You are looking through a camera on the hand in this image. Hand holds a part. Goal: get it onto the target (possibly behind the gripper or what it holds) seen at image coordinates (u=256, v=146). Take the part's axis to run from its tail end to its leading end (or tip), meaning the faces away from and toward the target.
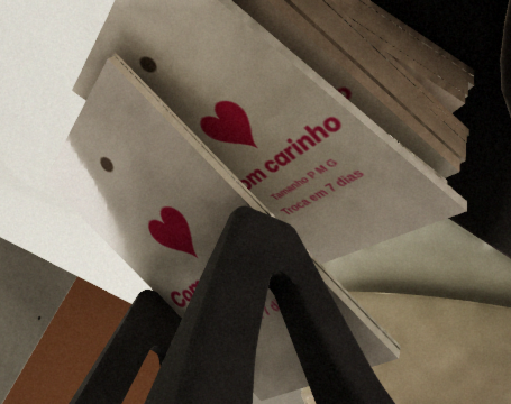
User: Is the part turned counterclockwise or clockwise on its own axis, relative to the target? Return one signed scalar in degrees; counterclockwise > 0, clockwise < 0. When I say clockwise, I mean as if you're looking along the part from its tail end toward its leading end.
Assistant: +3

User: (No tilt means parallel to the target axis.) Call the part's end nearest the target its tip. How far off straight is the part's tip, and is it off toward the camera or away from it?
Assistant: 14°, away from the camera

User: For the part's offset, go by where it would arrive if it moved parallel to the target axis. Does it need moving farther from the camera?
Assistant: No.

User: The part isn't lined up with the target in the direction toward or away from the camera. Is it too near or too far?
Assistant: Too far

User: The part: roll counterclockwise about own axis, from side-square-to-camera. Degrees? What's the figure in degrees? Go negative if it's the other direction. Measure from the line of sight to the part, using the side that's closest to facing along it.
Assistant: -6

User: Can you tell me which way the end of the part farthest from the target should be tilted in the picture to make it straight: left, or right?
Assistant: Right

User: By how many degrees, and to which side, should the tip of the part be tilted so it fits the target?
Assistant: 14° to the left
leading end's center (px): x=202, y=248
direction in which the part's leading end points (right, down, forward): [0.49, -0.49, 0.72]
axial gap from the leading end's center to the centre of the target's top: 21.2 mm
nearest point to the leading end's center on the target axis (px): x=229, y=213
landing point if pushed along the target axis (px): x=228, y=187
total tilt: 20°
